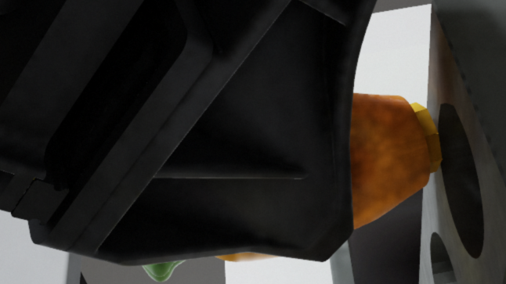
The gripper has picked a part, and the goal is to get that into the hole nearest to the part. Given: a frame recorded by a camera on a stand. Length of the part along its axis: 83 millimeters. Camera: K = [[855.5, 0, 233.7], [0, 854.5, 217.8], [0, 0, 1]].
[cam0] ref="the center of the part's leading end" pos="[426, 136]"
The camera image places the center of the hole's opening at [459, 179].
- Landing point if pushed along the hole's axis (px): [437, 134]
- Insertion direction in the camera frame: [0.98, -0.19, -0.05]

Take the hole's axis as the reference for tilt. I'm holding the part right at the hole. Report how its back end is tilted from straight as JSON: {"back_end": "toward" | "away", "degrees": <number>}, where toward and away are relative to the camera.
{"back_end": "toward", "degrees": 8}

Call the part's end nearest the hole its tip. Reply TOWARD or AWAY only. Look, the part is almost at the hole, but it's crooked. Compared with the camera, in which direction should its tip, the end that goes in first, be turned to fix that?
TOWARD
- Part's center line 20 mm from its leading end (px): [354, 157]

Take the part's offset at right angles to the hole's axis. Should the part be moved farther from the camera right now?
No
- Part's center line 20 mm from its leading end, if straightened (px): [351, 152]

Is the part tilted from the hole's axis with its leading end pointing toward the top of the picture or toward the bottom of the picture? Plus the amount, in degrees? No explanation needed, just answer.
Up, 4°

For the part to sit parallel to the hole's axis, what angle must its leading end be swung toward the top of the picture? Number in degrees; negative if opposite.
-4
